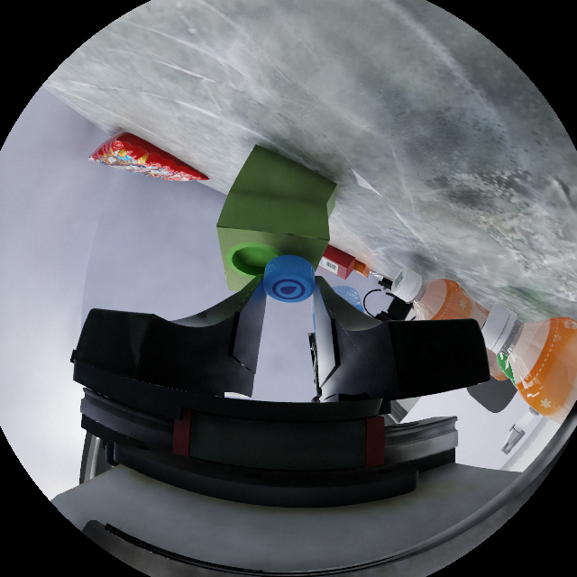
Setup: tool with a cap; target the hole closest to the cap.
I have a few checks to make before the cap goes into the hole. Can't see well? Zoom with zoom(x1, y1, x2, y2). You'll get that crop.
zoom(190, 180, 370, 360)
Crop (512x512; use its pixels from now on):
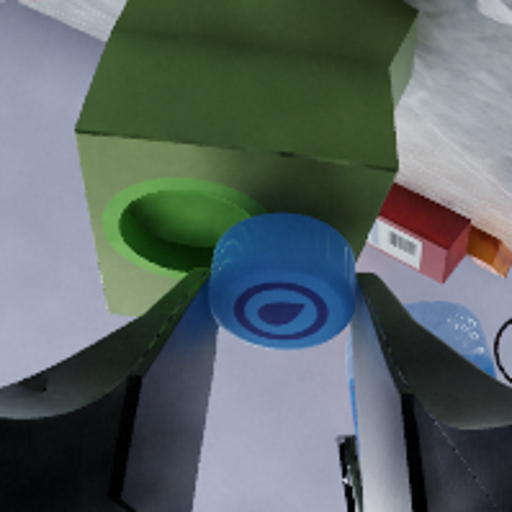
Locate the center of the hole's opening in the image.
[189, 235]
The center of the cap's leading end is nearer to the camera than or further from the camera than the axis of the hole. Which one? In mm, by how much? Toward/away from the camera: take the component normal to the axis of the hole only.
further, 1 mm
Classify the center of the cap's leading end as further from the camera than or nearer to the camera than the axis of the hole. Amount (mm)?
further, 1 mm
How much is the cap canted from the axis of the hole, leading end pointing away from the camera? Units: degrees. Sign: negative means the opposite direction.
10
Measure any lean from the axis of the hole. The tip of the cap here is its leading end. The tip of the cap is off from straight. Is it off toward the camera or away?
away
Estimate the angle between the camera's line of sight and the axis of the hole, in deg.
56 degrees
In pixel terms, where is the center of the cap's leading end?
[284, 265]
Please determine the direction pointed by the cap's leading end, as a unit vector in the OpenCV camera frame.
[0.05, -0.78, 0.62]
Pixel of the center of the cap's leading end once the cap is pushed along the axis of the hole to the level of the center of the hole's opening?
[285, 247]
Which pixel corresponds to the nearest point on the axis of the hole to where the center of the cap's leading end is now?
[187, 253]
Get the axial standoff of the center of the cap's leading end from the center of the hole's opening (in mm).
5 mm
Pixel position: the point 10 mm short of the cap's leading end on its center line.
[281, 298]
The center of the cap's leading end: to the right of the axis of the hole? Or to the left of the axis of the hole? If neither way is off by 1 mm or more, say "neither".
right
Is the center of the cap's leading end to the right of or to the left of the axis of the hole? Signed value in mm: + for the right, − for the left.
23
